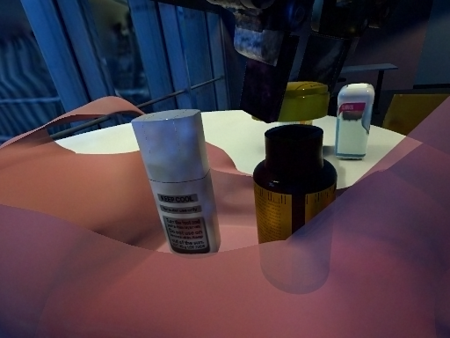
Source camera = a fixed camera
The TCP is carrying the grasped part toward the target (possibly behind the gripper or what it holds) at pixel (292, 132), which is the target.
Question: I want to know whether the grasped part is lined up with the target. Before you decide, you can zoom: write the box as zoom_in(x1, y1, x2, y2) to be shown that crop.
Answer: zoom_in(220, 40, 350, 170)
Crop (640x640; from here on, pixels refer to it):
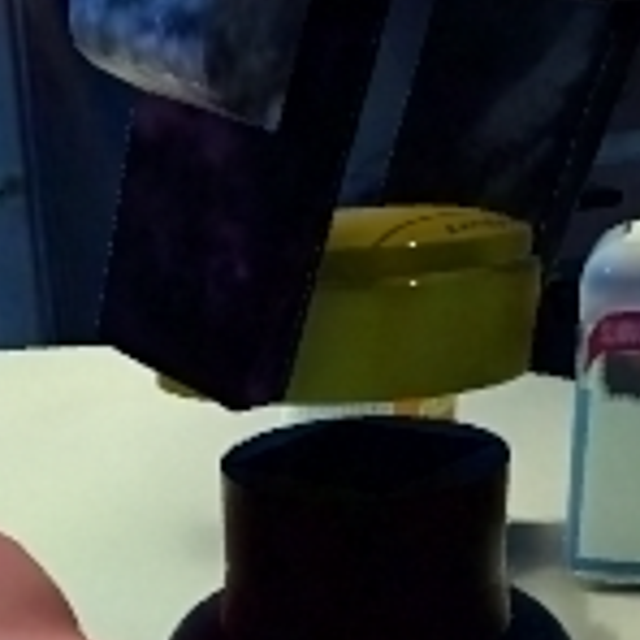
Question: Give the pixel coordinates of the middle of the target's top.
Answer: (360, 453)
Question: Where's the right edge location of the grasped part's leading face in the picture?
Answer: (527, 364)
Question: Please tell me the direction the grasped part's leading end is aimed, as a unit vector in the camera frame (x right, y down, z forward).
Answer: [0.08, 0.93, 0.35]
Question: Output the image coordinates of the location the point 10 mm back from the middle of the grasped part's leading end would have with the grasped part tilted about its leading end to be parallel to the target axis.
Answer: (334, 281)
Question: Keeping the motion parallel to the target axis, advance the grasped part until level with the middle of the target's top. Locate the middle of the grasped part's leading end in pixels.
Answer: (336, 451)
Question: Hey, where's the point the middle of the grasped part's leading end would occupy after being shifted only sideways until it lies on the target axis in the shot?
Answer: (359, 373)
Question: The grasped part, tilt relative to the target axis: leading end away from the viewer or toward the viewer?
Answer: toward
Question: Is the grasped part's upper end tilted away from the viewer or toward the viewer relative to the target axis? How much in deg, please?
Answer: 5° away
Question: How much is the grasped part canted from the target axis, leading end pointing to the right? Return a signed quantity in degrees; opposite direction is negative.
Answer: -1
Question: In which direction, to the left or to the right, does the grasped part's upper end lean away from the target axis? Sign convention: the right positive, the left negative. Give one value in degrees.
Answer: 1
